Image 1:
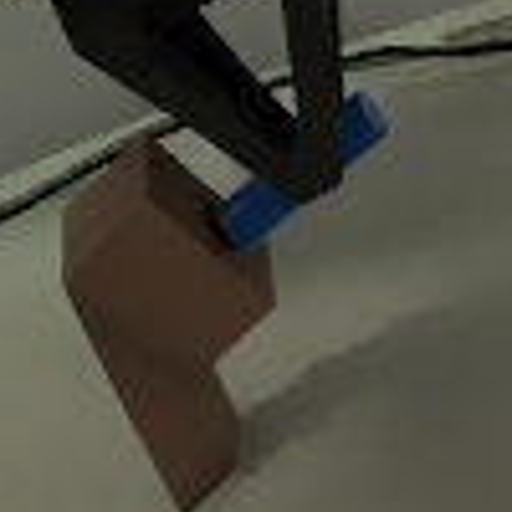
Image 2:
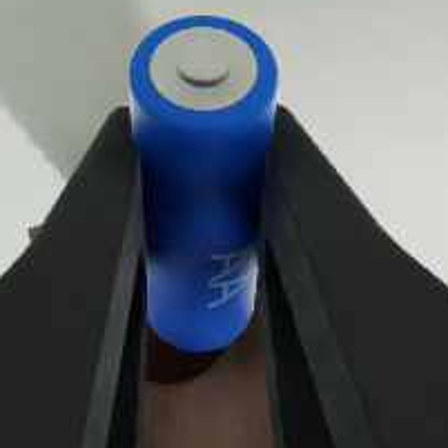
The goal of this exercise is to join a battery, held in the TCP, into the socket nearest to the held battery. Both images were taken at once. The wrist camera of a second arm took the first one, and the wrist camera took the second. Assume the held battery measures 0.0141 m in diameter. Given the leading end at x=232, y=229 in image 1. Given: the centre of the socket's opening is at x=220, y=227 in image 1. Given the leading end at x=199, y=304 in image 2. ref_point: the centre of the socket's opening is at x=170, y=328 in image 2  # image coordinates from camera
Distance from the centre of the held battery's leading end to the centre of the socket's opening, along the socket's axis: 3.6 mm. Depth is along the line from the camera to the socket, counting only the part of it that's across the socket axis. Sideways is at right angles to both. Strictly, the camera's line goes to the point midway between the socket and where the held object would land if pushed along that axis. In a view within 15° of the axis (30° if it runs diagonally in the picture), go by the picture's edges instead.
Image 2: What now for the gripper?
Shift the battery 3.8 mm to the left and 1.8 mm nearer to the camera. Then slide it straight in.
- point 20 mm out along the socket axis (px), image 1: x=273, y=178
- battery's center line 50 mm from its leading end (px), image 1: x=375, y=110
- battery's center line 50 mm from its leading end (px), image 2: x=203, y=62
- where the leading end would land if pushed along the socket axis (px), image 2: x=198, y=315
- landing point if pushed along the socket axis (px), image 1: x=223, y=238
